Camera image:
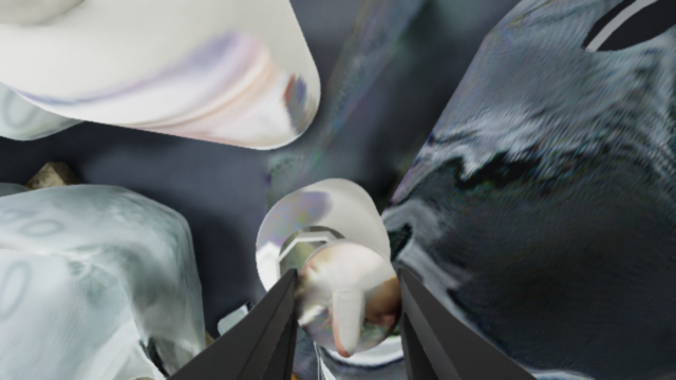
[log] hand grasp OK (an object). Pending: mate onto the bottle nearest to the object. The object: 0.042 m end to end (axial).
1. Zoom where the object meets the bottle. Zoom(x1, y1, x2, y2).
zoom(170, 120, 430, 380)
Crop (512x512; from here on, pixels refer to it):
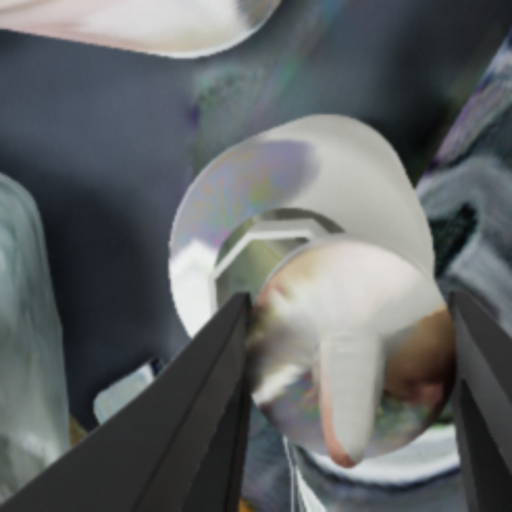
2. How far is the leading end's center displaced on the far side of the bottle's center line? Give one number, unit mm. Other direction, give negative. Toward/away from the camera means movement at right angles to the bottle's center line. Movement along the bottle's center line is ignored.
0
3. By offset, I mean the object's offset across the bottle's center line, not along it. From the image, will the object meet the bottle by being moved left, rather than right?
Yes
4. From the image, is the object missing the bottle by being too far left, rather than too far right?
No
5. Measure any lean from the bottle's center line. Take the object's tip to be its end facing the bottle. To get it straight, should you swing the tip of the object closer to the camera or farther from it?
closer
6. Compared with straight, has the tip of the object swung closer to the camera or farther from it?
farther
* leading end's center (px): [350, 326]
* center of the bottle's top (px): [283, 304]
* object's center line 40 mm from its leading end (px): [346, 446]
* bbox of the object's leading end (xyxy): [255, 232, 446, 419]
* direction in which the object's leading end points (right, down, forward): [0.04, -0.05, 1.00]
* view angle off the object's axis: 21°
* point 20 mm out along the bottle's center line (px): [266, 348]
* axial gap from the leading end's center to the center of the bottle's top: 3 mm
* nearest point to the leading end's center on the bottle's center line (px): [281, 309]
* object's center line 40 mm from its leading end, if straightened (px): [342, 455]
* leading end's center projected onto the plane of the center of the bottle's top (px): [350, 321]
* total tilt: 2°
